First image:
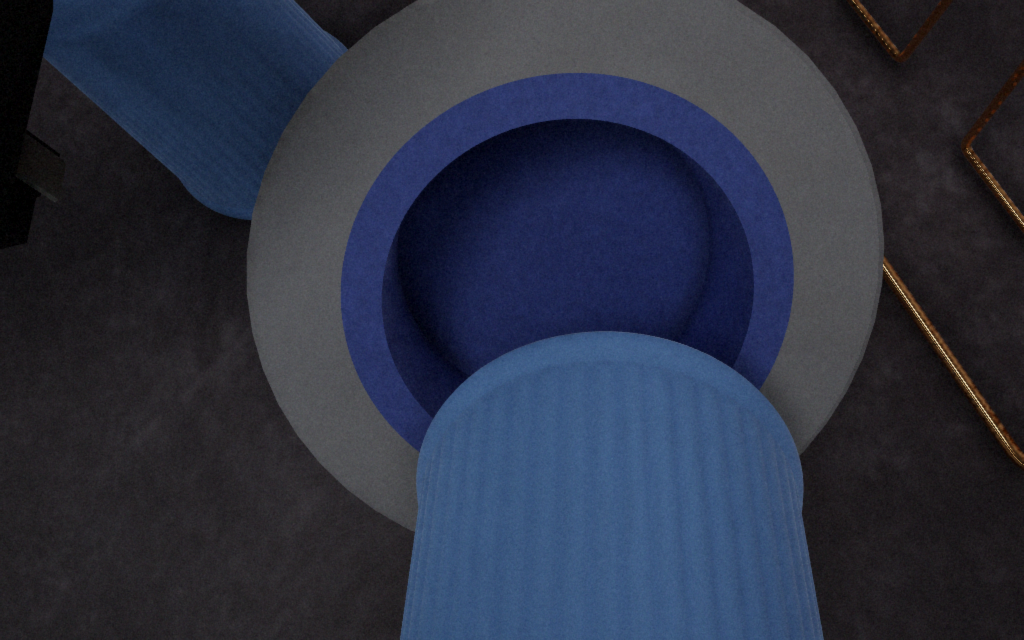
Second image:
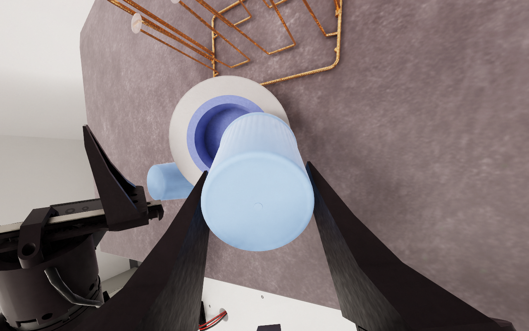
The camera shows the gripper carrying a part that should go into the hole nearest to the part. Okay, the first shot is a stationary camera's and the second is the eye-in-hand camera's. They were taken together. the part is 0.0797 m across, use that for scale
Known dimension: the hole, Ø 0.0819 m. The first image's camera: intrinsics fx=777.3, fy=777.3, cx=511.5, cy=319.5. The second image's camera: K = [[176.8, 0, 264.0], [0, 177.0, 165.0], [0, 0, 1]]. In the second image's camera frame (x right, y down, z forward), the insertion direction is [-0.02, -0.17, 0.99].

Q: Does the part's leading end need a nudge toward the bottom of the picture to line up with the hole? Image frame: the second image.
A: no
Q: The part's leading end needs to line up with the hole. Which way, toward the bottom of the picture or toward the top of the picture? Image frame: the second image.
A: up
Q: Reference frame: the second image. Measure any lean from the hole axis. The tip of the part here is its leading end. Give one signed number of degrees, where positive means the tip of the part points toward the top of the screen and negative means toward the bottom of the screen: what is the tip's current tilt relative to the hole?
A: 9
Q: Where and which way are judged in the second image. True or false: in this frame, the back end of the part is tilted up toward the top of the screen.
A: False
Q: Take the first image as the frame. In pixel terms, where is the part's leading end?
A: (604, 495)
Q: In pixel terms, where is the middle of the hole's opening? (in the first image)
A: (568, 308)
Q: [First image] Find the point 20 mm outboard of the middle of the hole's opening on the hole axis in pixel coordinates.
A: (579, 346)
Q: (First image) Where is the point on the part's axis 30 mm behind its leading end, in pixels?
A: (605, 607)
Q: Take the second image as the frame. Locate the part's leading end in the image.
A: (258, 152)
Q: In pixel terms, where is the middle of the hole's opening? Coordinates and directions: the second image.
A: (230, 140)
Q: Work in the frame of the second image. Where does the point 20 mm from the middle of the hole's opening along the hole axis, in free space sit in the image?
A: (227, 141)
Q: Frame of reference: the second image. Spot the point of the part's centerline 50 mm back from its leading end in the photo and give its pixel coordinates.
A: (258, 168)
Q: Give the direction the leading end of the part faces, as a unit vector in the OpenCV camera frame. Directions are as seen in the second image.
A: [-0.03, -0.32, 0.95]
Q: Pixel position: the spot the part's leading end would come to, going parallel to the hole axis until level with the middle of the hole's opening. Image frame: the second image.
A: (258, 150)
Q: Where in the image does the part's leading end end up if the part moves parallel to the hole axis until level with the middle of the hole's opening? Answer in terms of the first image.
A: (590, 440)
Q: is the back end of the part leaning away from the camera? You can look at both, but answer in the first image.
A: yes
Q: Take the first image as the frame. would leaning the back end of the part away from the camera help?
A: no
